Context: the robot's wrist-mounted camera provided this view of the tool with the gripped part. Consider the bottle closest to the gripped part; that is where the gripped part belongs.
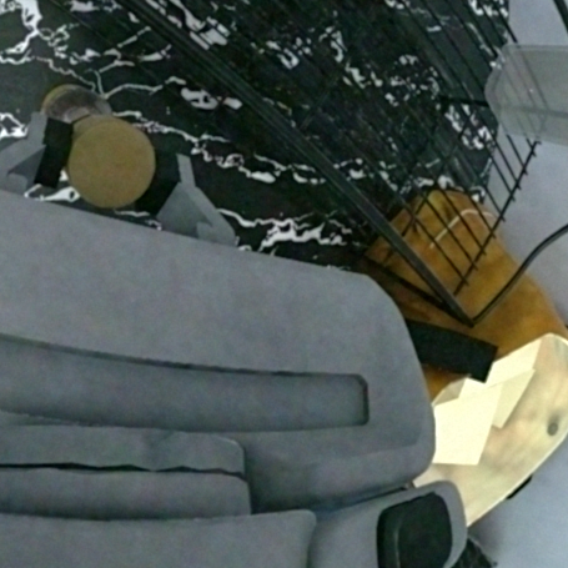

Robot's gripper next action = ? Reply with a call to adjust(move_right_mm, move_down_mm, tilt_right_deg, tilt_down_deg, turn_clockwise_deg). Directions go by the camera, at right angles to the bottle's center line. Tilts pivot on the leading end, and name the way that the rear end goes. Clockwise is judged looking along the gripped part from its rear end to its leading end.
adjust(-1.7, -2.3, -3, 2, 0)
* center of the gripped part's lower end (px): [99, 153]
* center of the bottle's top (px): [88, 138]
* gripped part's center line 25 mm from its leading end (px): [112, 164]
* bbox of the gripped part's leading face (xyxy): [60, 114, 136, 191]
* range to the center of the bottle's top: 19.6 cm
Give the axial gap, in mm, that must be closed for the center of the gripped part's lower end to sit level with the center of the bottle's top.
Can't tell exactly from nearly end-on: roughly 22 to 42 mm. A look from the side would help.
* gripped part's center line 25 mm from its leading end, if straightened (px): [108, 167]
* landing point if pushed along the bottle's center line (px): [91, 143]
